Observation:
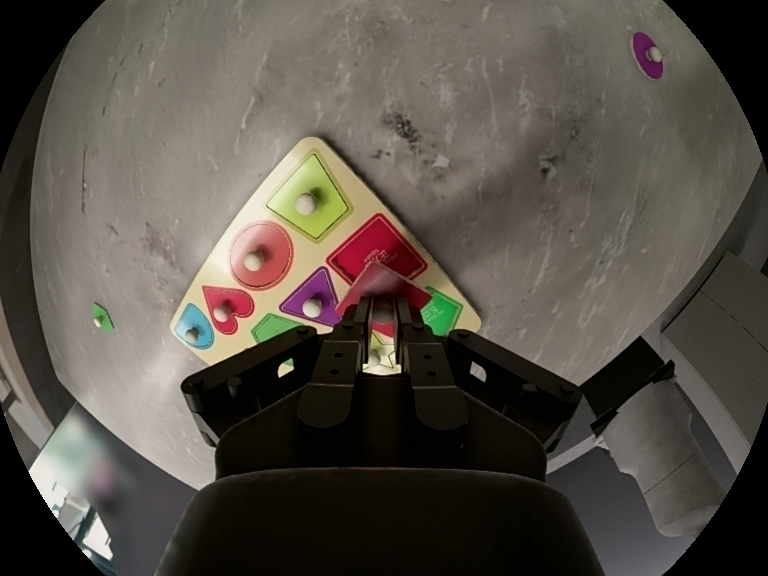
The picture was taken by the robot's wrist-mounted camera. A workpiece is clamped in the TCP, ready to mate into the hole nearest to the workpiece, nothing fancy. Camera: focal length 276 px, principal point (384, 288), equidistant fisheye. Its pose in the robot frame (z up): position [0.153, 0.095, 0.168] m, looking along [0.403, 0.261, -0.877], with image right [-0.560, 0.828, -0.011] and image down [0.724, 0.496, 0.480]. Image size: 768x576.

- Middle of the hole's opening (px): (376, 263)
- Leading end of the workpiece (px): (383, 301)
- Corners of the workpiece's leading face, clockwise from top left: (371, 258), (433, 293), (392, 335), (334, 308)
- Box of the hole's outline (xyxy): [329, 216, 424, 304]
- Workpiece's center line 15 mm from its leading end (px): (382, 318)
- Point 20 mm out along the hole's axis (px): (375, 277)
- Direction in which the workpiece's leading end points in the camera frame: [0.01, -0.61, 0.79]
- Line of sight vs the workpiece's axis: 40.3°
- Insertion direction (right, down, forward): [0.01, -0.48, 0.88]
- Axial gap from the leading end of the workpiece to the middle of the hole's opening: 23.4 mm
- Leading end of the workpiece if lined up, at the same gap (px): (375, 280)
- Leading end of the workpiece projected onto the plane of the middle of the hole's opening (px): (383, 282)

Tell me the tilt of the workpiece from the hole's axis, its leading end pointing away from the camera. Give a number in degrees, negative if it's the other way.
-8.9

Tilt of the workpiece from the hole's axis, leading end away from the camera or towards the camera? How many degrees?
Towards, 8.9°

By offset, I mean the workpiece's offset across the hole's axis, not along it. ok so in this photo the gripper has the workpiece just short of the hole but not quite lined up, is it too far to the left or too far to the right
too far to the right

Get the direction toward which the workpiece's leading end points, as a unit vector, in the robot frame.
[-0.13, -0.09, -0.99]

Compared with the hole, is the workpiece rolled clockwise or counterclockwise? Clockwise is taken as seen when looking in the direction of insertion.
Counterclockwise

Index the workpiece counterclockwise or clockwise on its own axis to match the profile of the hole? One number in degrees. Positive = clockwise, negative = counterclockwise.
14.7

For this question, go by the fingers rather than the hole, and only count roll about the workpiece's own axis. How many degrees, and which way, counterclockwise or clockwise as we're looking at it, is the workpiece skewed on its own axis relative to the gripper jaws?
32.4 degrees clockwise

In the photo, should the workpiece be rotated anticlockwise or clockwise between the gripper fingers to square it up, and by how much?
It should be rotated 32.4° anticlockwise between the fingers.

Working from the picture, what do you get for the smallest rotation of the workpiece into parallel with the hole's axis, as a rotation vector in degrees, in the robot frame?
[5, -7, 0]

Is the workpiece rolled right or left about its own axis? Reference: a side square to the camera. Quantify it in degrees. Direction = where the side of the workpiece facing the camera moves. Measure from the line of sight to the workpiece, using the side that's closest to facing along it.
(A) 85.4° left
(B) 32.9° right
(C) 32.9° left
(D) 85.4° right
B

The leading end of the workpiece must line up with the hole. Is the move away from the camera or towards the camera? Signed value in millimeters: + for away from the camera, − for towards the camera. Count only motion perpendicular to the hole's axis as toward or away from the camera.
-13.6

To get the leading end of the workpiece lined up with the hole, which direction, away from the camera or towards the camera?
Towards

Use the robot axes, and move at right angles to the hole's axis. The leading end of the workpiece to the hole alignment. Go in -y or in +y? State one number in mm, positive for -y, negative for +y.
11.5
